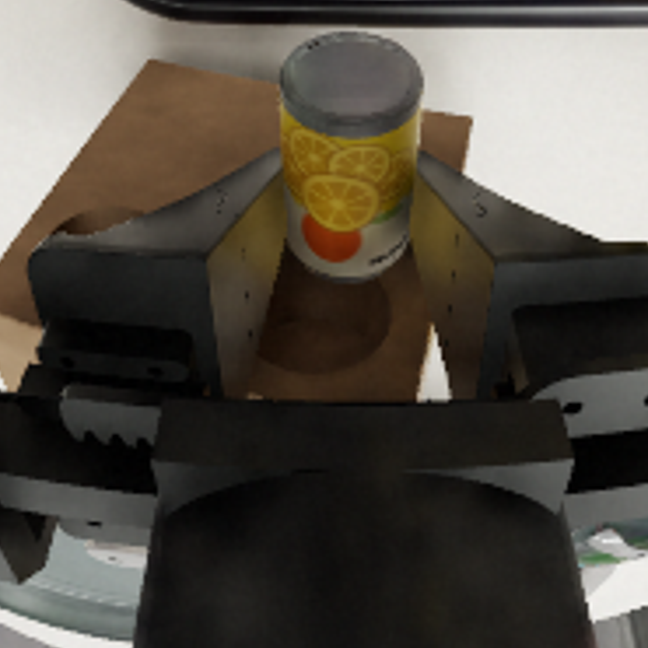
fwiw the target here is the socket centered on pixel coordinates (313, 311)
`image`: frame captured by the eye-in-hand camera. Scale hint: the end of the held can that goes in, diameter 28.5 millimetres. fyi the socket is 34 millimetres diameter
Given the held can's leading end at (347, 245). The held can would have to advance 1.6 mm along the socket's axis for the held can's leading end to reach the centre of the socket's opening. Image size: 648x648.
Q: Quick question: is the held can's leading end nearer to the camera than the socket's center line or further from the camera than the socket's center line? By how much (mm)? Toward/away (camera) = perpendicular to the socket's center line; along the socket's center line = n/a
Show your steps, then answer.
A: Leading end at (347, 245), socket at (313, 311)
Gap along the axis ≈ 1.6 mm
Pushed straight in, it lands at (346, 249)
Its miss has a component of 62.3 px further from the camera
Scale that way ≈ 3.32 px/mm
Offset = 62.3 / 3.32 = 18.8 mm
Answer: further, 18.8 mm
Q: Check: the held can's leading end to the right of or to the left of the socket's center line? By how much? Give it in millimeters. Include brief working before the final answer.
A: Leading end at (347, 245), socket at (313, 311)
Gap along the axis ≈ 1.6 mm
Pushed straight in, it lands at (346, 249)
Its miss has a component of 32.4 px to the right
Scale that way ≈ 4.45 px/mm
Offset = 32.4 / 4.45 = 7.3 mm
Answer: right, 7.3 mm
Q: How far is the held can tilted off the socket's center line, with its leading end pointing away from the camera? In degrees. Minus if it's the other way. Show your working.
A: Leading end at (347, 245)
50 mm back along its center line: (351, 85)
If it were straight, that would be at (353, 75)
The difference has a component of 9.2 px nearer to the camera
At about 3.05 px/mm, that's 9.2 / 3.05 = 3.0 mm
Its back end leans asin(3.0 / 50) = 3° that way, so its leading end points further from the camera
Answer: 3
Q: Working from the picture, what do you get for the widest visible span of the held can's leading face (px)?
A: 103 px
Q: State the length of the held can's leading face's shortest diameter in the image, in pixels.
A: 79 px
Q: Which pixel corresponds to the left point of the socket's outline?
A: (235, 307)
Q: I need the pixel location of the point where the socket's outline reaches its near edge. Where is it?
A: (312, 374)
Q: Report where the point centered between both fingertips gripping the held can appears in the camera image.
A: (353, 163)
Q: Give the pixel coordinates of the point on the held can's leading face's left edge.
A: (295, 243)
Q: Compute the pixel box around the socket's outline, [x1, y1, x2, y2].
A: [236, 254, 391, 374]
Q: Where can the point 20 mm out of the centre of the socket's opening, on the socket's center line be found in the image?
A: (313, 252)
